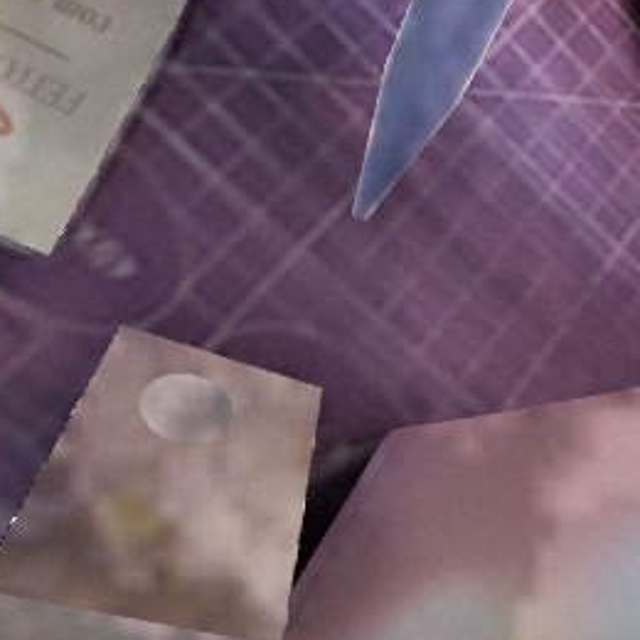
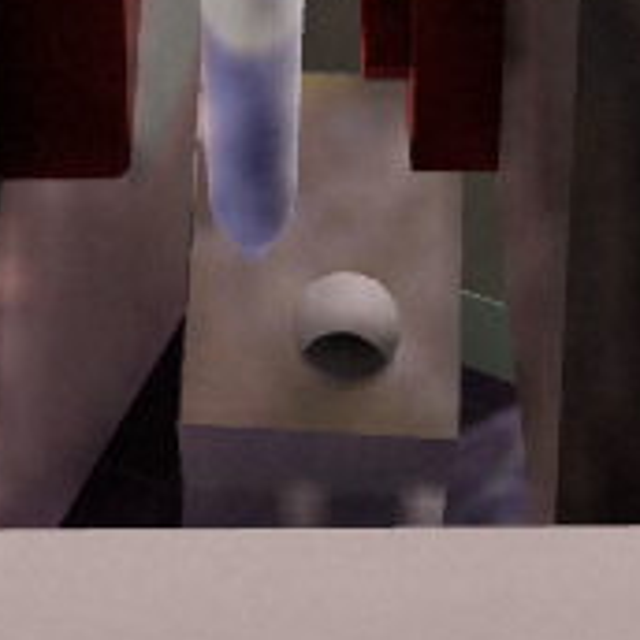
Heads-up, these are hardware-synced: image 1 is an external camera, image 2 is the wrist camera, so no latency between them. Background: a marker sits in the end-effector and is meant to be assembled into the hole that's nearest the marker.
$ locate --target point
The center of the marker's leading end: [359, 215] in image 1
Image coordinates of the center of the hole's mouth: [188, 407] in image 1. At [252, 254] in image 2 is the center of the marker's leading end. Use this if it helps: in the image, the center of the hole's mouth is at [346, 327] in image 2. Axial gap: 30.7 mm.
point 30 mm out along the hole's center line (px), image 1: [267, 197]
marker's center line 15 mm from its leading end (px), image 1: [426, 74]
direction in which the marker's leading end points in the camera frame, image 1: [-0.44, 0.70, 0.56]
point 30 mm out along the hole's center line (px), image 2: [353, 236]
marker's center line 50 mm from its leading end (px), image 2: [251, 41]
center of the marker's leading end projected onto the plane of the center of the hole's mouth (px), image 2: [255, 346]
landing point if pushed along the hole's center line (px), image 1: [263, 414]
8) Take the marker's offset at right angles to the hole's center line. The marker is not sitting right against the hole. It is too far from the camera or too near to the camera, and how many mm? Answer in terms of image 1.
Too far from the camera, by 3.0 mm.
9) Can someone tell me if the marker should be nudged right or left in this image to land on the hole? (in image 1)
It should be nudged left.
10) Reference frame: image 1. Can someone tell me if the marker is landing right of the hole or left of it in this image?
It's landing right of it.
